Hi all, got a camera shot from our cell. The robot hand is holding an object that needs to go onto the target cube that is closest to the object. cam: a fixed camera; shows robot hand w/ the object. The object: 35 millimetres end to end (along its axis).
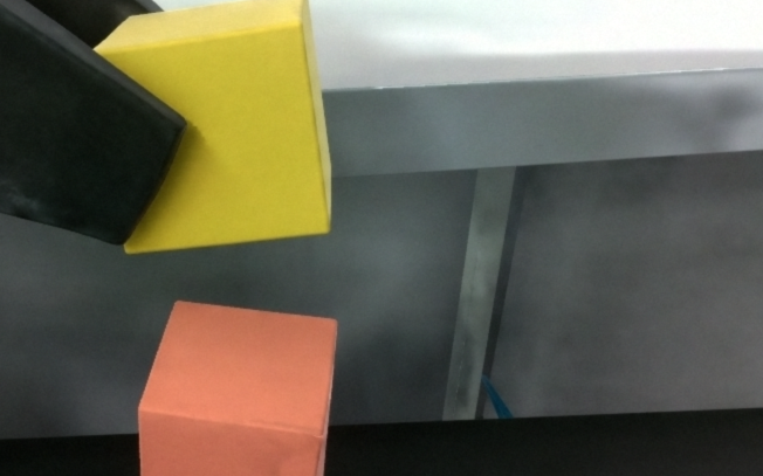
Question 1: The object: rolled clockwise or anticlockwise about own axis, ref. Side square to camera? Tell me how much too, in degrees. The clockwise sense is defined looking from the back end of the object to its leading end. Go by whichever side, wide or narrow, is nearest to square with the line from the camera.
8.3° clockwise
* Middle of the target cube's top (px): x=243, y=360
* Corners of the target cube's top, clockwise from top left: x=174, y=298, x=338, y=317, x=326, y=434, x=136, y=408

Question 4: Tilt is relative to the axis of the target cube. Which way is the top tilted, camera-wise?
Away from the camera.

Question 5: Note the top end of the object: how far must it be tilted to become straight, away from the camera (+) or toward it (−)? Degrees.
-11.5°

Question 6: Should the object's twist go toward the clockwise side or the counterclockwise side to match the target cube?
clockwise

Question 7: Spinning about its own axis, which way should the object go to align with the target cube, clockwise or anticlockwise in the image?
It should go clockwise.
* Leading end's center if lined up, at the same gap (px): x=249, y=205
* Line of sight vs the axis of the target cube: 50.3°
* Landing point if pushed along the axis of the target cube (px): x=231, y=365

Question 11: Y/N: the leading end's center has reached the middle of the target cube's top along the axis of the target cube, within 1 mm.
No
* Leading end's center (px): x=235, y=209

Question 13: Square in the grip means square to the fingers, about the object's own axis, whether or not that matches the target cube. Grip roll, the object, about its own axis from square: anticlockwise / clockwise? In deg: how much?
7.1° anticlockwise
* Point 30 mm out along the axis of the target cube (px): x=248, y=231

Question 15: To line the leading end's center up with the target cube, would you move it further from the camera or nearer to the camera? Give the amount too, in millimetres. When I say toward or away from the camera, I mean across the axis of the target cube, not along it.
2 mm further

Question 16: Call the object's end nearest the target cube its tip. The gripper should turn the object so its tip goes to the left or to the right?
So the tip goes to the left.

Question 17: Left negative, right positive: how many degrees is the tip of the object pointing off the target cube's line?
10.2°
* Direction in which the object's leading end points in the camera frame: [0.16, 0.95, 0.28]
